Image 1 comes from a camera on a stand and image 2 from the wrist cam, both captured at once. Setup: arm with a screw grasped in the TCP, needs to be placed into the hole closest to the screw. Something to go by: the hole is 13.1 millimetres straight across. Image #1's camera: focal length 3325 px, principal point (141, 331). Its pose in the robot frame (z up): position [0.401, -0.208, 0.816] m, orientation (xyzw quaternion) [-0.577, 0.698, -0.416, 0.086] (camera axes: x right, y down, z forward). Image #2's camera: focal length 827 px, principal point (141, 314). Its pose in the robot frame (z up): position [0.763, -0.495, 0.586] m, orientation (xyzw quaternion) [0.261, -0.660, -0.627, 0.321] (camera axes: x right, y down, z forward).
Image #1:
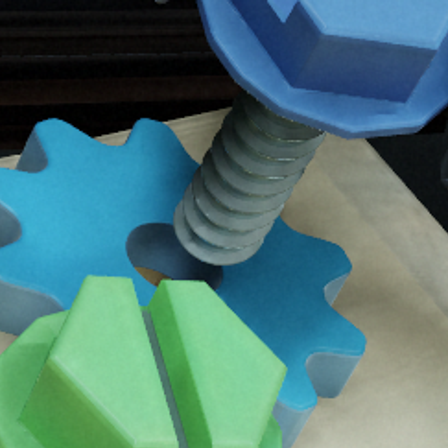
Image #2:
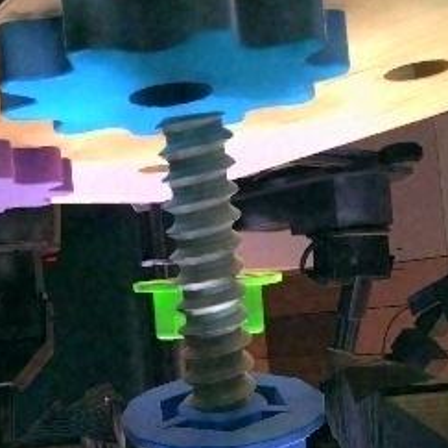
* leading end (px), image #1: (209, 234)
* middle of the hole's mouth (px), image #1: (174, 258)
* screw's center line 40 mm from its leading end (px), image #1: (312, 52)
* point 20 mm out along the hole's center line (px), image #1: (233, 147)
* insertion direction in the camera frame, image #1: [-0.36, 0.68, 0.64]
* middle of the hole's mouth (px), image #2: (170, 95)
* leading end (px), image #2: (189, 114)
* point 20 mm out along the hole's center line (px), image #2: (183, 224)
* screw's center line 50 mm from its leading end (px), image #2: (220, 424)
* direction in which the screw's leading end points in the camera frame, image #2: [-0.12, -0.96, -0.24]
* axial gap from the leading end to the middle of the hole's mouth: 3.9 mm
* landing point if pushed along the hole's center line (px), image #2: (186, 88)
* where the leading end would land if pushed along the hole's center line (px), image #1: (198, 255)

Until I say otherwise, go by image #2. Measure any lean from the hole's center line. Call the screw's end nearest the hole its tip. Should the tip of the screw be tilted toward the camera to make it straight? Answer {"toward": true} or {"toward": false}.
{"toward": false}

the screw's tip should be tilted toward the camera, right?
no

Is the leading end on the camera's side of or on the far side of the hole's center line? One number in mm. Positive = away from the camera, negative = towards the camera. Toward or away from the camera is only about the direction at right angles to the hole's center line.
-2.9

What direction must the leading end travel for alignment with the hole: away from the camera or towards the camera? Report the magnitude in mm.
away, 2.9 mm
